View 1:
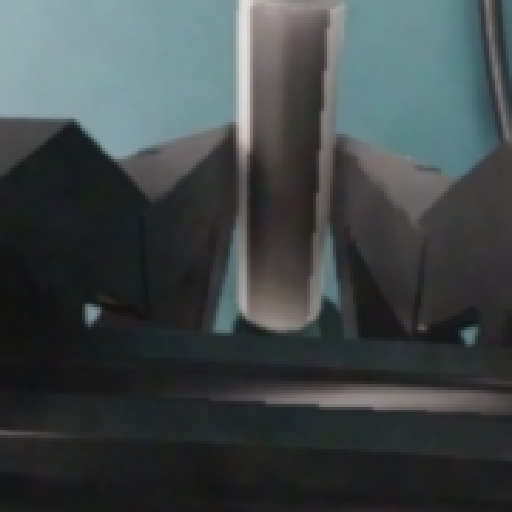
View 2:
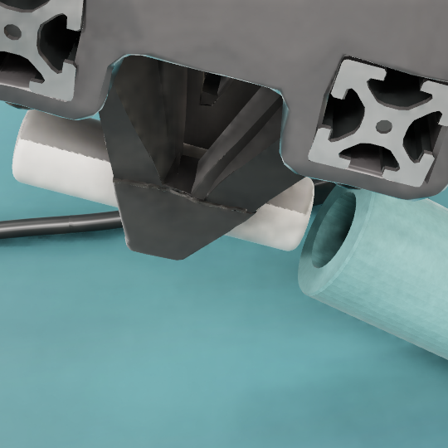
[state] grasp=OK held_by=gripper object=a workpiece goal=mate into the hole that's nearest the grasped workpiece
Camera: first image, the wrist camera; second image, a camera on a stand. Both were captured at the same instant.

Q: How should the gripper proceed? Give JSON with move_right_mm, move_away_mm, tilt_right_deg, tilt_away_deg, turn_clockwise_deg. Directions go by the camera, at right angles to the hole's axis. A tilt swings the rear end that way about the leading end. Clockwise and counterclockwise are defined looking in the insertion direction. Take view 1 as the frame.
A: {"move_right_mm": -0.3, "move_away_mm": -0.3, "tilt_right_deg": 1, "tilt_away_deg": -13, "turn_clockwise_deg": 0}
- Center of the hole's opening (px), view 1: (276,331)
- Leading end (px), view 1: (279,308)
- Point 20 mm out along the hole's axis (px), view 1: (280,262)
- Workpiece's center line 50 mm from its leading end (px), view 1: (292,52)
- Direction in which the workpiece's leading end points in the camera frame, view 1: [-0.03, 0.87, 0.50]
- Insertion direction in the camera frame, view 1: [-0.03, 0.73, 0.68]
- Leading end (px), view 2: (304,215)
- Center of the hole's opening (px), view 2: (333,229)
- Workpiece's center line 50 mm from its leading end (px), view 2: (66,151)
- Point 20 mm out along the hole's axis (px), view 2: (249,189)
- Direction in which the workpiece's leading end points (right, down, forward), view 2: [0.96, 0.25, 0.14]
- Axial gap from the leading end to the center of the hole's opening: 7 mm
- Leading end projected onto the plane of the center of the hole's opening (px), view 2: (332,229)
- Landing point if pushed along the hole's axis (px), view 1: (277,330)
